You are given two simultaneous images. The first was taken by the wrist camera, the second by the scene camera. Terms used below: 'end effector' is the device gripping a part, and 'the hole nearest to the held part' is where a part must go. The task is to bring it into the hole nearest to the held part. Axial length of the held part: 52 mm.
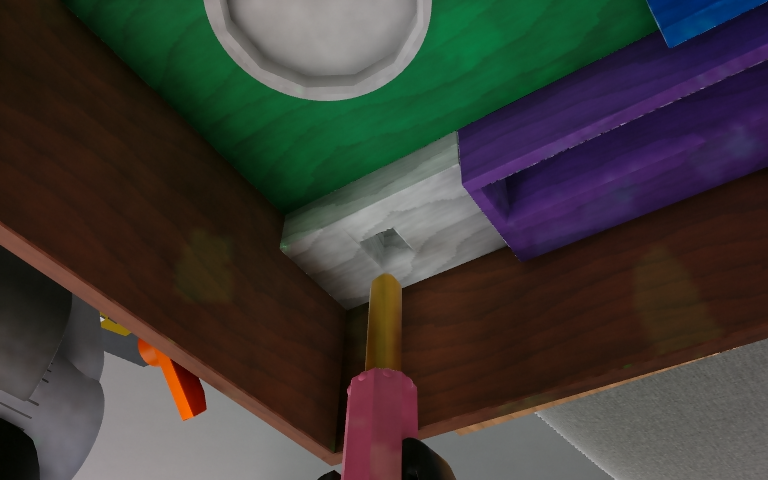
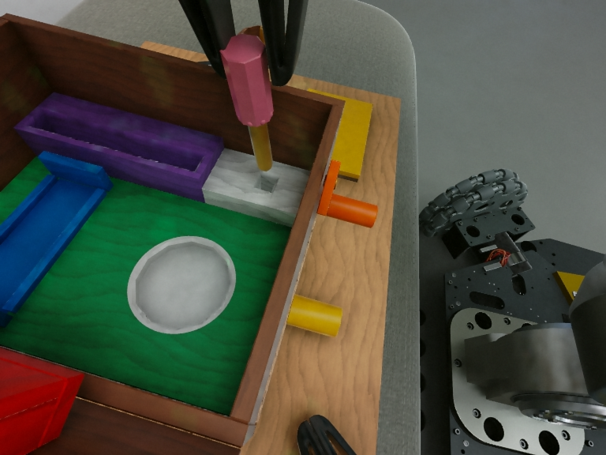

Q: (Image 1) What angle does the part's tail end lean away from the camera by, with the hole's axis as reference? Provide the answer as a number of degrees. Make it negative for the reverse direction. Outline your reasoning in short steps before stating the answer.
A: If it were straight, the part would be seen about 49° from end-on
It's seen about 40° from end-on
Its tail end leans 49 - 40 = 9° towards the camera, so its leading end points away from the camera
Answer: -9
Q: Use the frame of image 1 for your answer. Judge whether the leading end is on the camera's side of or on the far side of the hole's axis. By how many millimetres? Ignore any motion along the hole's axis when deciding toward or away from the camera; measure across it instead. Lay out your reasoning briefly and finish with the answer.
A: Image 1: leading end at (386, 278), hole at (387, 247)
Image 2: leading end at (265, 168), hole at (266, 182)
Let g be the gap along the axis, d the offset away from image 1's camera, and s the offset to the right in image 1
s ≈ -0.1 mm
In image 1 it looks 6.2 mm out along the axis: 0.72 g + 0.69 d = 6.2
In image 2 it looks -0.2 mm across the axis (right is positive): 0.79 d - 0.61 s = -0.2
Solving: g = 8.9 mm, d = -0.3 mm
Answer: camera's side, 0.3 mm
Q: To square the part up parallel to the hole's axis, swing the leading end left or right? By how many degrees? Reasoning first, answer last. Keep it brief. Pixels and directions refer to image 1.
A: Leading end at (386, 278)
30 mm back along its center line: (382, 393)
If it were straight, that would be at (381, 410)
The difference has a component of 0.0 px left
At about 5.88 px/mm, that's 0.0 / 5.88 = 0.0 mm
Its tail end leans asin(0.0 / 30) = 0° that way
Answer: 0°
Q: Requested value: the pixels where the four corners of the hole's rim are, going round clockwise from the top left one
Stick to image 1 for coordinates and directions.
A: (360, 243), (393, 228), (414, 252), (382, 265)
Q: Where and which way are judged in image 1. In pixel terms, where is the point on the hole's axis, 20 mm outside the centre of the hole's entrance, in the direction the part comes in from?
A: (385, 323)
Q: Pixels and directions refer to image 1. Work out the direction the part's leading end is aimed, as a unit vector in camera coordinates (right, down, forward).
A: [0.02, -0.60, 0.80]
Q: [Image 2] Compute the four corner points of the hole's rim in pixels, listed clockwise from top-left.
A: (259, 172), (278, 177), (272, 191), (253, 186)
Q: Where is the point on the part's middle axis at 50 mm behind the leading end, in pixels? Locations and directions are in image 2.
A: (243, 54)
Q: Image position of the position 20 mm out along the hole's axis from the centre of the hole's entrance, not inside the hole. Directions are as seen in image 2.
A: (266, 147)
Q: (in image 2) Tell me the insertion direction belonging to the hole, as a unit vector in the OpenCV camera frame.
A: [-0.11, 0.52, 0.85]
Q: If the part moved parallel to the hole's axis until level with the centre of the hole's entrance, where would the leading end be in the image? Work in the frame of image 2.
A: (265, 182)
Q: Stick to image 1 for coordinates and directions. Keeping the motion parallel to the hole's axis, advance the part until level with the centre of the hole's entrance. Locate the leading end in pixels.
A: (387, 246)
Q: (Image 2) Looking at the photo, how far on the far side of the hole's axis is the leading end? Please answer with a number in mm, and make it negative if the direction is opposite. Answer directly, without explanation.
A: -0.3
